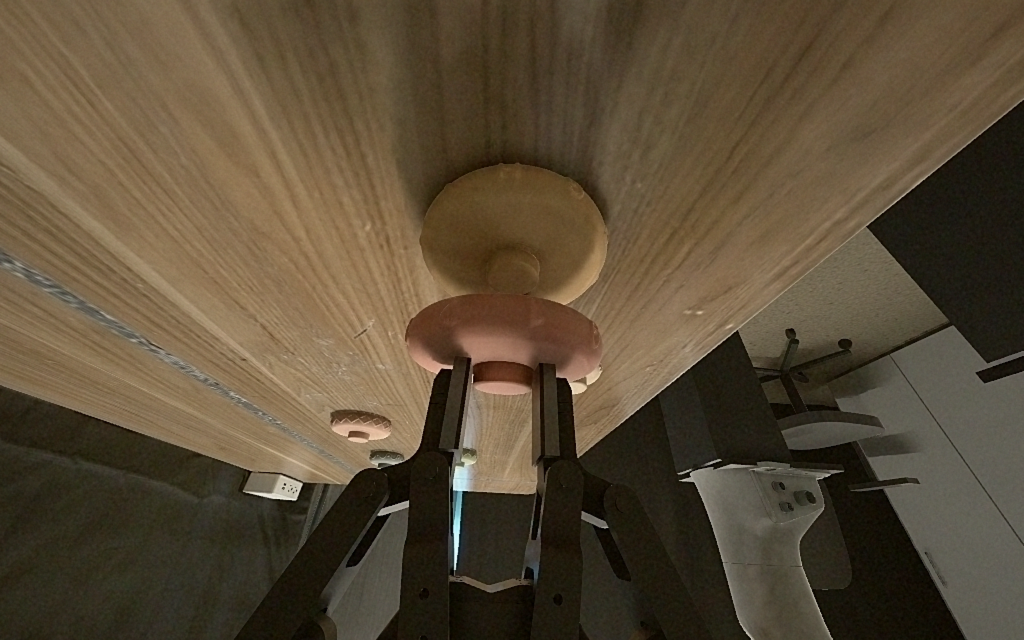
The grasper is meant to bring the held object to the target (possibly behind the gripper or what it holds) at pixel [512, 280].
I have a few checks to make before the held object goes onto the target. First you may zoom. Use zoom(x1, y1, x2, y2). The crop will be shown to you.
zoom(400, 190, 640, 430)
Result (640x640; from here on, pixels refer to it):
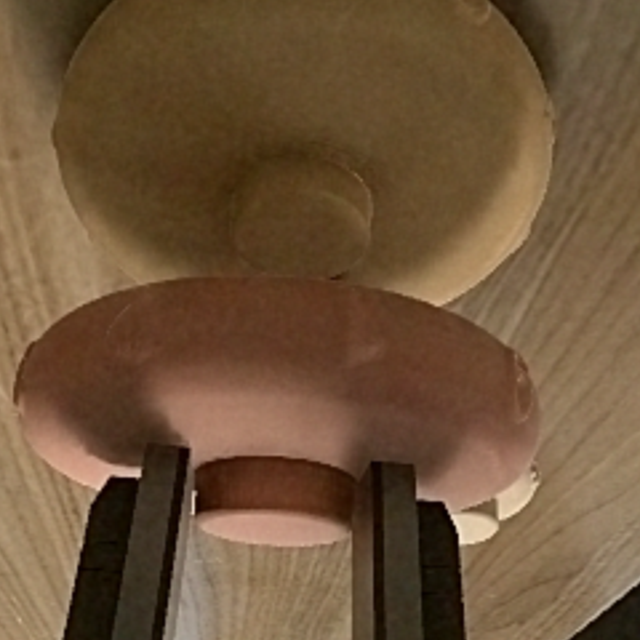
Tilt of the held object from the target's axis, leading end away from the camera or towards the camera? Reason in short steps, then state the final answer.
If it were straight, the held object would be seen about 57° from end-on
It's seen about 68° from end-on
Its tail end leans 68 - 57 = 11° away from the camera, so its leading end points towards the camera
So: towards
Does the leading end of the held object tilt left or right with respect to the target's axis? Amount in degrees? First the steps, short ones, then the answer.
Leading end at (282, 379)
20 mm back along its center line: (275, 492)
If it were straight, that would be at (277, 484)
The difference has a component of 1.8 px left
At about 6.14 px/mm, that's 1.8 / 6.14 = 0.3 mm
Its tail end leans asin(0.3 / 20) = 1° that way, so its leading end points right
So: right, 1°
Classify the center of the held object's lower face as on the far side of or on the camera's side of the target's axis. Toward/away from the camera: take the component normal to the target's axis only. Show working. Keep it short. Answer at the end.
Leading end at (282, 379), target at (300, 242)
Gap along the axis ≈ 25.1 mm
Pushed straight on, it lands at (288, 268)
Its miss has a component of 26.9 px away from the camera
Scale that way ≈ 3.5 px/mm
Offset = 26.9 / 3.5 = 7.7 mm
So: far side
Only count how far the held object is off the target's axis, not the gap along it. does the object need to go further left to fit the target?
no
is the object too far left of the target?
yes
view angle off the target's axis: 48°
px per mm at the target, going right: 5.5
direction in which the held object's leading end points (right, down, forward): [0.05, -0.91, 0.41]
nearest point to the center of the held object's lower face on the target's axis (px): (295, 355)
